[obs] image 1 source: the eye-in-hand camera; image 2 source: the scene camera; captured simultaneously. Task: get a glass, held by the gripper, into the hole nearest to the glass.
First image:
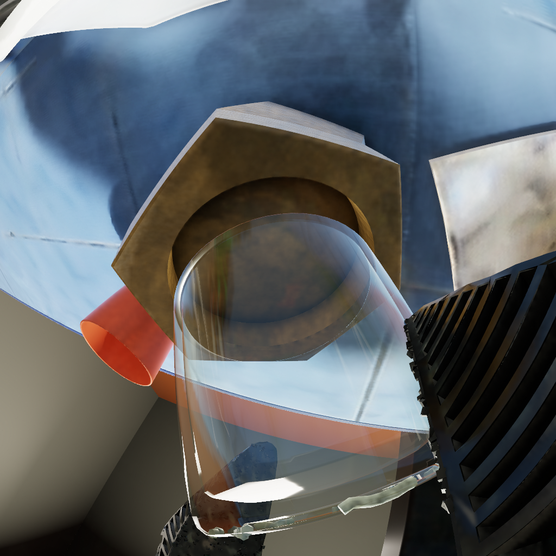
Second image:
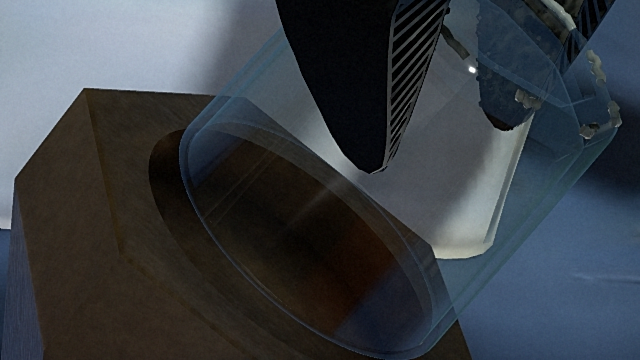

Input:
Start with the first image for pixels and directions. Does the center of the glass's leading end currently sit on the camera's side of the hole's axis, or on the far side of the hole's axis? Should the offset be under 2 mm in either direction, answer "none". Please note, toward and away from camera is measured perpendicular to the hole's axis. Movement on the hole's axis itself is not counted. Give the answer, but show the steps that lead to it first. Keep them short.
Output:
The first image: leading end at (280, 306), hole at (276, 280)
The second image: leading end at (311, 235), hole at (290, 249)
Let g be the gap along the axis, d the offset away from the first image's camera, and s the offset to the right in the first image
s ≈ -1.2 mm
In the first image it looks 9.5 mm out along the axis: 0.66 g + 0.75 d + 0.01 s = 9.5
In the second image it looks 5.5 mm out along the axis: 0.9 g - 0.38 d + 0.22 s = 5.5
Solving: g = 8.6 mm, d = 5.1 mm
Final answer: far side
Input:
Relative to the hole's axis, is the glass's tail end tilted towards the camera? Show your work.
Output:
If it were straight, the glass would be seen about 46° from end-on
It's seen about 48° from end-on
Its tail end leans 48 - 46 = 2° away from the camera, so its leading end points towards the camera
Final answer: no
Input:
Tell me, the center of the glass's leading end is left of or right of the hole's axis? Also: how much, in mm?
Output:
left, 1.2 mm
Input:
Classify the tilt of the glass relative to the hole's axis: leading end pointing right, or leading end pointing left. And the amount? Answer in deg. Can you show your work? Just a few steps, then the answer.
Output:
Leading end at (280, 306)
50 mm back along its center line: (323, 443)
If it were straight, that would be at (319, 443)
The difference has a component of 3.9 px right
At about 3.96 px/mm, that's 3.9 / 3.96 = 1.0 mm
Its tail end leans asin(1.0 / 50) = 1° that way, so its leading end points left
Final answer: left, 1 deg
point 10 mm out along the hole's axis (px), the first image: (281, 298)
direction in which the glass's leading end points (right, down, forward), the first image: [-0.21, -0.64, 0.74]
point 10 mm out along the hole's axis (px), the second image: (316, 219)
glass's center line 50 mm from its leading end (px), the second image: (451, 81)
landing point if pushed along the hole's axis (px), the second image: (289, 261)
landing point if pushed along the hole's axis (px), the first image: (276, 290)
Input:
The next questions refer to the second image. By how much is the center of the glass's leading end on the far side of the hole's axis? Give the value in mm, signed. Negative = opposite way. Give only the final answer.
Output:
-5.0
